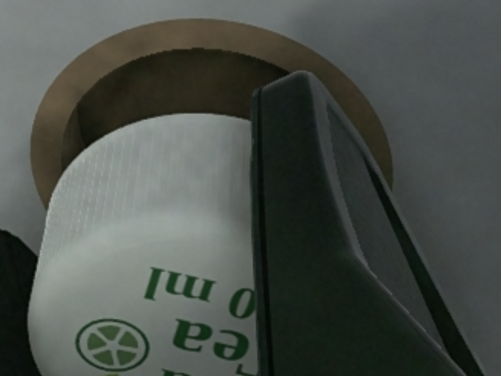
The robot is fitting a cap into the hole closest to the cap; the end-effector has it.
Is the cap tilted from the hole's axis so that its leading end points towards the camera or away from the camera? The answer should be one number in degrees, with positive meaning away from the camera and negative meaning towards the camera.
1
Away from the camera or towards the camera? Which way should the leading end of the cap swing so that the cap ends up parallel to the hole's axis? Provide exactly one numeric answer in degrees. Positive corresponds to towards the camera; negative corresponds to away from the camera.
1
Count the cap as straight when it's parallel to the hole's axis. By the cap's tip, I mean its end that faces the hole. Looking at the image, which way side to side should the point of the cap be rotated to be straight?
Right
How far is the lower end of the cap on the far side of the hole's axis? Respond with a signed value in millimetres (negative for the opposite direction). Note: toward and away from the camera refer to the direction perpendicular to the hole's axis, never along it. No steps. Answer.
-0.1
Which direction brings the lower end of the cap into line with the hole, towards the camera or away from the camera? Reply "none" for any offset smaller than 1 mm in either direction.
none
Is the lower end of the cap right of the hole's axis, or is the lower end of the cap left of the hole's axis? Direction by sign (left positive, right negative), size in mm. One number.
-0.4
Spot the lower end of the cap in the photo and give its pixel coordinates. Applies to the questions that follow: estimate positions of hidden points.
(200, 239)
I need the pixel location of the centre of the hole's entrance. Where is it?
(206, 174)
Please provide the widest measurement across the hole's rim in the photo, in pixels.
299 px
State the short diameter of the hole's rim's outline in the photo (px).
234 px
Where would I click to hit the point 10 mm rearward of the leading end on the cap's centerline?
(196, 312)
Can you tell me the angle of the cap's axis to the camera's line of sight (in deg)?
41°
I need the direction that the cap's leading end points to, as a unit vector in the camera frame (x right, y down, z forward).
[0.13, -0.54, 0.83]
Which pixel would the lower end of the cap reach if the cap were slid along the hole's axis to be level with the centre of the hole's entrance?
(210, 174)
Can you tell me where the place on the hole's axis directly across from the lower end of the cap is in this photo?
(195, 239)
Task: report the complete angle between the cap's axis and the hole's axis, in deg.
4°
